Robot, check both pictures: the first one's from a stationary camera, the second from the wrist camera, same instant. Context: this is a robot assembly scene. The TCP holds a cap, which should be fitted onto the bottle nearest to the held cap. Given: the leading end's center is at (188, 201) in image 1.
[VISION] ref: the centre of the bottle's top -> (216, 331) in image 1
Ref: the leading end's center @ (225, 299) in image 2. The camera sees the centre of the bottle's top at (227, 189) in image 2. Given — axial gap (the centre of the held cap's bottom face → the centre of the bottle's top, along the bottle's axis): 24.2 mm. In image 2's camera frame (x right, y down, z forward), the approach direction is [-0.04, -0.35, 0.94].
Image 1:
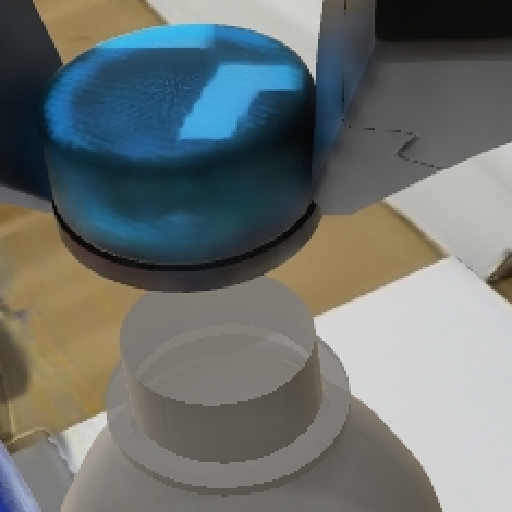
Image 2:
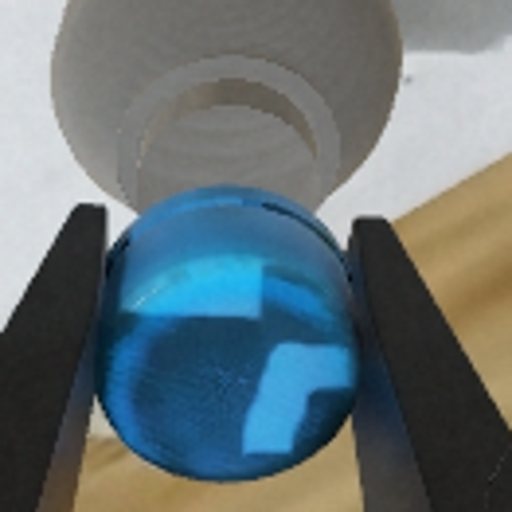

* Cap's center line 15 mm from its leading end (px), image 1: (176, 95)
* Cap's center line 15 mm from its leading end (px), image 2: (231, 373)
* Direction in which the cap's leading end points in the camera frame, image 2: [-0.04, -0.36, 0.93]
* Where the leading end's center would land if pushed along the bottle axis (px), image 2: (217, 205)
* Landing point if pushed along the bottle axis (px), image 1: (204, 345)
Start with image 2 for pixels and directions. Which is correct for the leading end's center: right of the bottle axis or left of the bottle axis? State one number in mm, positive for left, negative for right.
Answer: 2
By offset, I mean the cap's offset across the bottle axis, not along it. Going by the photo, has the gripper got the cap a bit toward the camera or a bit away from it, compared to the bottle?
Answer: A bit away from the camera, 3 mm.
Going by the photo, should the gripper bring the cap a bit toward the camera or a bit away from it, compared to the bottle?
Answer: A bit toward the camera, 3 mm.
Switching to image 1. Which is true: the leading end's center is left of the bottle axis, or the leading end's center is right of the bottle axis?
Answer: Left
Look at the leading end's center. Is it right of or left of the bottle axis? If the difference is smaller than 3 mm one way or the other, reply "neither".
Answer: neither
